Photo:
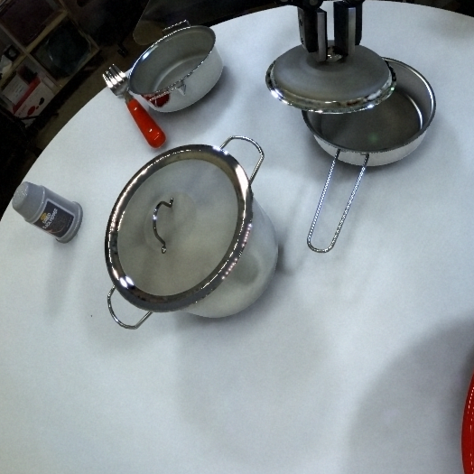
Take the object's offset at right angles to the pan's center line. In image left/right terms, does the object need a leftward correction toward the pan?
No
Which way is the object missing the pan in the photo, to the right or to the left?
It's missing it to the left.
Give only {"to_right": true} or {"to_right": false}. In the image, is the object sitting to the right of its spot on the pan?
{"to_right": false}
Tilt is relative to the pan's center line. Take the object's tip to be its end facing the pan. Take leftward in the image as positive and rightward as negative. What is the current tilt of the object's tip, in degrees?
9°
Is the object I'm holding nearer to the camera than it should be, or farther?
It's farther than it should be.
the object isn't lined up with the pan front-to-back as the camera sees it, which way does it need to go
forward, toward the camera
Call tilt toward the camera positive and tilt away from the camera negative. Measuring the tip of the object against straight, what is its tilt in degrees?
+9°
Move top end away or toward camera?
toward
